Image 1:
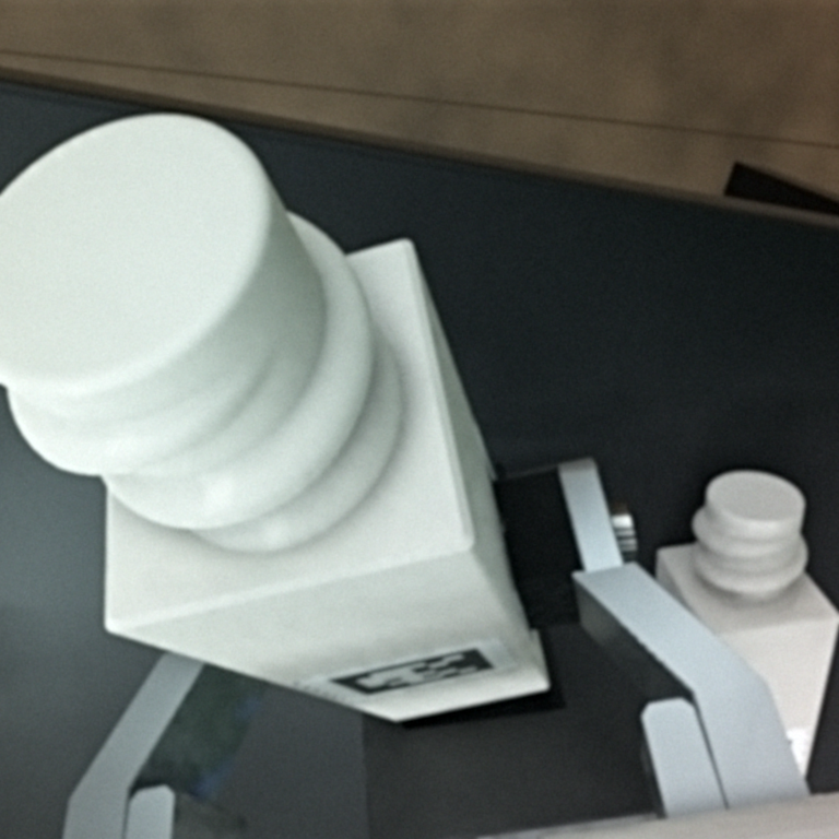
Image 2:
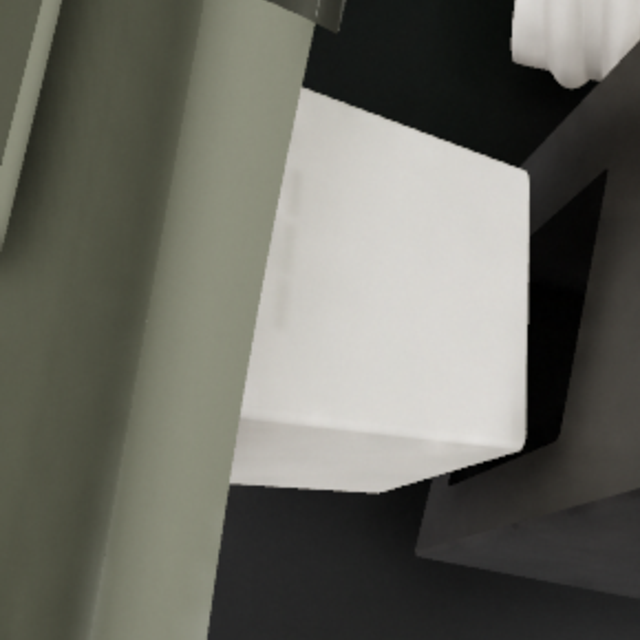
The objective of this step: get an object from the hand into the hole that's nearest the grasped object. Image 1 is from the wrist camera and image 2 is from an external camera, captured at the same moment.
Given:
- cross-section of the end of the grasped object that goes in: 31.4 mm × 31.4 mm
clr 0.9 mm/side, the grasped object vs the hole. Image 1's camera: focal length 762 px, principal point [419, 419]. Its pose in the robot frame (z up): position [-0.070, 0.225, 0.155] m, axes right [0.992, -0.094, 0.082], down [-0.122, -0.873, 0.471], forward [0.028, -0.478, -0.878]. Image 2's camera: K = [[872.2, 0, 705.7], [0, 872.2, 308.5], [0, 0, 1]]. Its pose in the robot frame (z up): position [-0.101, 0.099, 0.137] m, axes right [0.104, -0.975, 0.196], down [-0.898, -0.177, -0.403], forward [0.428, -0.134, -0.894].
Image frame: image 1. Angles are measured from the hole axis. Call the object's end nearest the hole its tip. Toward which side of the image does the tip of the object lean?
Right
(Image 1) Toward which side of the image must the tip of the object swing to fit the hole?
Left
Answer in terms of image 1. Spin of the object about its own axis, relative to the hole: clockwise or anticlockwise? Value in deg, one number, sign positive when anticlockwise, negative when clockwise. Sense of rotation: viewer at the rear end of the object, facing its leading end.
2
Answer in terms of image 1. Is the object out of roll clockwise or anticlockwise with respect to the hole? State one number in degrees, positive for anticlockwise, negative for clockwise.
2
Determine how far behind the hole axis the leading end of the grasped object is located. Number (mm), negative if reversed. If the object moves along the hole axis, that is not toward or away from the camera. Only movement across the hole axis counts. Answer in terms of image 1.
0.0
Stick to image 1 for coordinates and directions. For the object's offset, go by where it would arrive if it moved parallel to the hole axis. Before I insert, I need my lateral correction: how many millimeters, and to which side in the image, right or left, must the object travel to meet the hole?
3.3 mm, right
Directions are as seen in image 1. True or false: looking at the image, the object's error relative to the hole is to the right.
False
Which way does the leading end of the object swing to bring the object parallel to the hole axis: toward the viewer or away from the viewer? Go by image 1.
toward
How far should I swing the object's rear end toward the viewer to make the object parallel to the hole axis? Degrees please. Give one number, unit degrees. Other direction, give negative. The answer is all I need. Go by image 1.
-13
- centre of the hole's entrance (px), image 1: [471, 640]
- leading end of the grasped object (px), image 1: [455, 624]
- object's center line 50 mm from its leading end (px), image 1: [398, 561]
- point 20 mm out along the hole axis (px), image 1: [471, 599]
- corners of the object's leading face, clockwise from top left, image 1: [371, 567], [513, 534], [550, 688], [393, 720]
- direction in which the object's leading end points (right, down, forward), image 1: [0.21, 0.42, 0.88]
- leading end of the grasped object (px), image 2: [453, 340]
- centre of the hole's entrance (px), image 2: [523, 335]
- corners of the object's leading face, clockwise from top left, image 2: [396, 258], [533, 170], [530, 450], [380, 494]
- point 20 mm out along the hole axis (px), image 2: [359, 280]
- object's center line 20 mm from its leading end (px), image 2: [276, 304]
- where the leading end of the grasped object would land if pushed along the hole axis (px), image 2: [517, 360]
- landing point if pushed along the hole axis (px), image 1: [456, 639]
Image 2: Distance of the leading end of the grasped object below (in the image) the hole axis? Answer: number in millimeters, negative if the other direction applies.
3.2
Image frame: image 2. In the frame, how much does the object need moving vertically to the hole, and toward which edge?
3.2 mm, toward the top edge
